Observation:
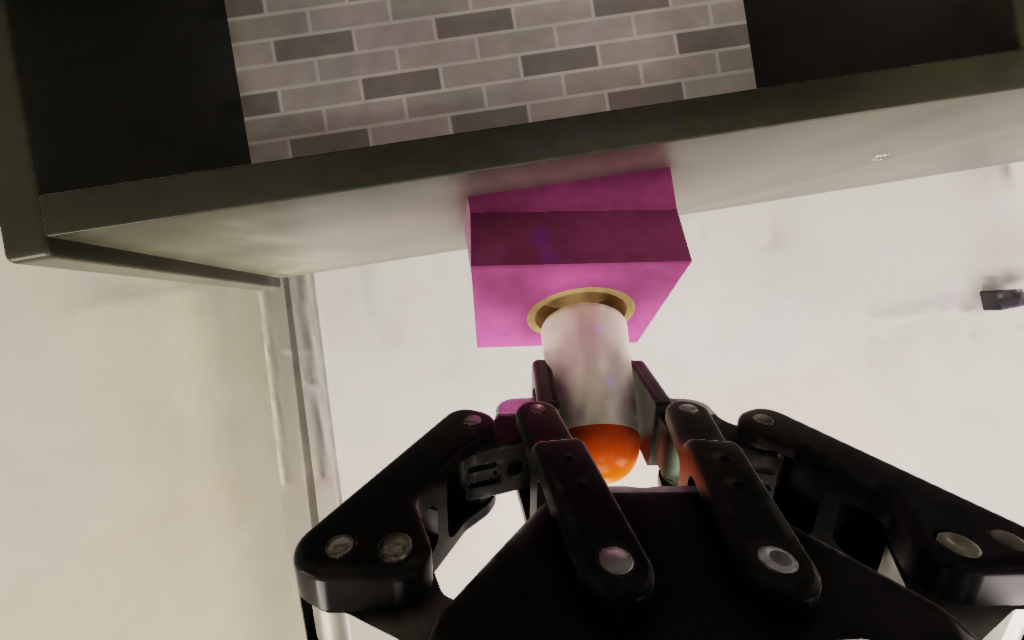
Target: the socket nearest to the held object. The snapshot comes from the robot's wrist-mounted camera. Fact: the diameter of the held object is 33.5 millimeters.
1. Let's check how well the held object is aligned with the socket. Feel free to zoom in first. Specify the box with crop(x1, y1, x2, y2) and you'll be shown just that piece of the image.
crop(440, 230, 710, 500)
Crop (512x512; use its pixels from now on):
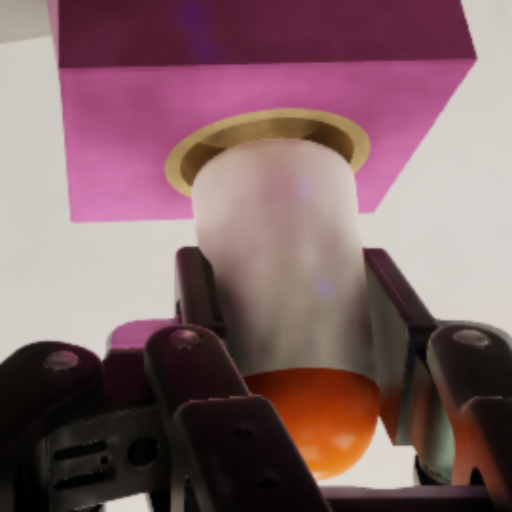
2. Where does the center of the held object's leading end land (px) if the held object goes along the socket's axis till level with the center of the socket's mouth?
(268, 162)
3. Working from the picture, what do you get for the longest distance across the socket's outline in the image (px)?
175
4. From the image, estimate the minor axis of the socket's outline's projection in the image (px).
80
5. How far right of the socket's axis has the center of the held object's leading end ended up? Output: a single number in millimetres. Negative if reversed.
0
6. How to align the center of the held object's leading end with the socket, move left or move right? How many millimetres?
0 mm
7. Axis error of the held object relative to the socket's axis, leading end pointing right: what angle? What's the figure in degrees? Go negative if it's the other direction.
1
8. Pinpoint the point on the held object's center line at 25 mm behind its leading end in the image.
(283, 287)
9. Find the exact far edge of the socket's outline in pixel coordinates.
(271, 198)
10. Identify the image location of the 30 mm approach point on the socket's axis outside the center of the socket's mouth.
(285, 298)
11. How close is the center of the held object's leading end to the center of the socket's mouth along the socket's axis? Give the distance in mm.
4 mm
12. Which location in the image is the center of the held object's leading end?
(270, 178)
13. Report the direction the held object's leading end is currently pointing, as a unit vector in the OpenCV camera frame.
[-0.01, -0.83, 0.55]
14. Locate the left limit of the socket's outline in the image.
(180, 174)
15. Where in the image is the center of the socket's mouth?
(266, 162)
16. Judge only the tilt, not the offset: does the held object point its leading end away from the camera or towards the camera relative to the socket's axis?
Away
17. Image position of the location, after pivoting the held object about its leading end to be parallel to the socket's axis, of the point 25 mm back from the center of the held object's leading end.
(287, 292)
